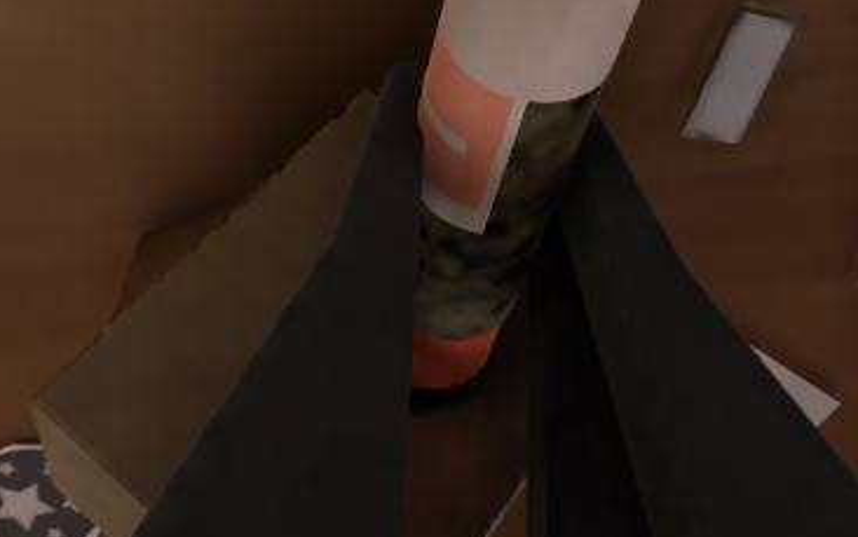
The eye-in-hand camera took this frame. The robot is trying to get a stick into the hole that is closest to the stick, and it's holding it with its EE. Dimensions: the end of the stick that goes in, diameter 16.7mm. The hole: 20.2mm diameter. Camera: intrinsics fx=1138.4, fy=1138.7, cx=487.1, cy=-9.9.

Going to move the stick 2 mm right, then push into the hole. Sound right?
Not yet. That move goes the wrong way. Swing the stick's rear end 4° closer to the camera, pivoting on its leading end. Shift the stick 2 mm left. Then push it straight in.
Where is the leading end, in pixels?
(431, 334)
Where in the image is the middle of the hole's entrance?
(416, 338)
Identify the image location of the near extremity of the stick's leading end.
(413, 388)
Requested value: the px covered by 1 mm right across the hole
7.1
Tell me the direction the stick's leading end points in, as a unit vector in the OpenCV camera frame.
[-0.19, 0.70, 0.69]
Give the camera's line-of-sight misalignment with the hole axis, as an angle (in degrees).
26°
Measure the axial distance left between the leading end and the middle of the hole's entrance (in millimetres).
3 mm
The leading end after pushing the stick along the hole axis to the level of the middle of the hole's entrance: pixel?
(428, 344)
